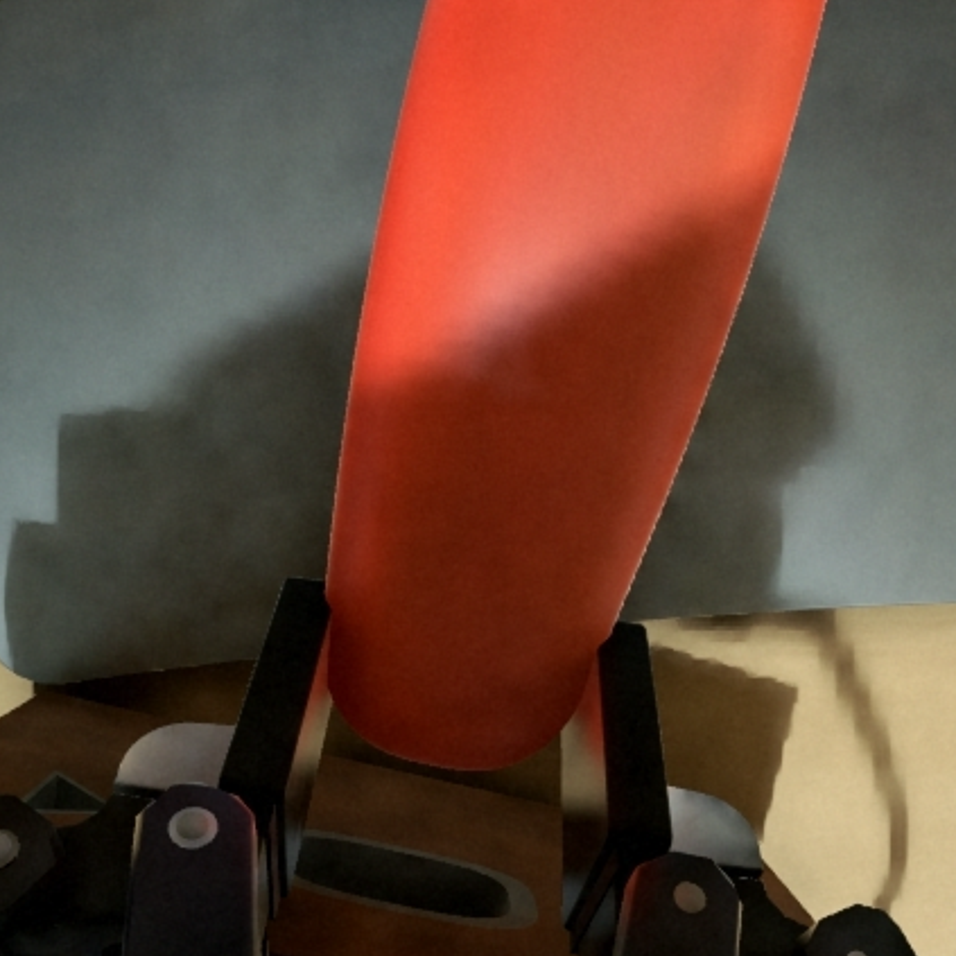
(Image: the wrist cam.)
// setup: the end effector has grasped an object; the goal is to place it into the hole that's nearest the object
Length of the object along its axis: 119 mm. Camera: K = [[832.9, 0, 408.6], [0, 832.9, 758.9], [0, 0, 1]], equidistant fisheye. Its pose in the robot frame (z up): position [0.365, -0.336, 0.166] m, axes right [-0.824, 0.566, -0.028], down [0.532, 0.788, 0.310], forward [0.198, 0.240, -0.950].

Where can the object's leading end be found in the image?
(429,751)

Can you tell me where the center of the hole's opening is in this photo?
(398,876)

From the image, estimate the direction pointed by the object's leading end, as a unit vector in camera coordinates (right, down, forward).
[-0.21, 0.80, 0.56]

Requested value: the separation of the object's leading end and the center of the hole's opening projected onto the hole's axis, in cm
2.1 cm

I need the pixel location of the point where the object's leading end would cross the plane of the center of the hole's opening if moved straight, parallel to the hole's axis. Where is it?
(397,877)

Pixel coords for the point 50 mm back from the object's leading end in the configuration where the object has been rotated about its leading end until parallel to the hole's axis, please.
(516,408)

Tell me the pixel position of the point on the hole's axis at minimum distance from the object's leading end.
(430,751)

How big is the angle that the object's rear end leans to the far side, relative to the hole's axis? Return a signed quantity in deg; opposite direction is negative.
-16

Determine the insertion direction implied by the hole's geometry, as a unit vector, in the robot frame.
[0.74, 0.67, 0.00]

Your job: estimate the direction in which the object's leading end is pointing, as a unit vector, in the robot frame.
[0.71, 0.65, -0.28]

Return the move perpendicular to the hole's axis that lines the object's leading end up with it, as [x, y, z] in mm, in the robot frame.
[-0.1, 0.1, -0.2]
